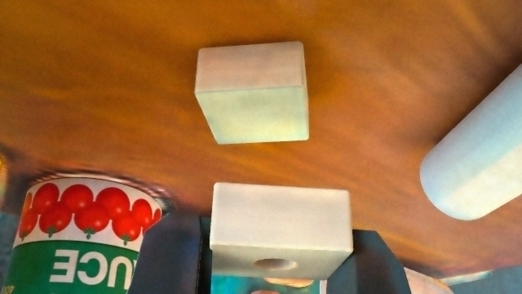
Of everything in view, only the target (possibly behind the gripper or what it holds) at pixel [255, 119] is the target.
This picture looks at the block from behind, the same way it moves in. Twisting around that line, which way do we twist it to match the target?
Counterclockwise.

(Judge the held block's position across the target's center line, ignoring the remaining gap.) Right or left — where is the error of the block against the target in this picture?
Right

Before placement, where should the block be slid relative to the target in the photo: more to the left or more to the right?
It should be slid more to the left.

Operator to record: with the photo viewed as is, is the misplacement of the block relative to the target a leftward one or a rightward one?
Rightward

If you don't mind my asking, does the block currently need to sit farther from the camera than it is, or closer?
farther

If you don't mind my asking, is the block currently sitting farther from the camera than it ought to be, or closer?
closer

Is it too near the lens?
Yes

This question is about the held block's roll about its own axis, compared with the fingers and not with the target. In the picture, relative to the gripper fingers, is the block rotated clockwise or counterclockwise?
It's rotated counterclockwise.
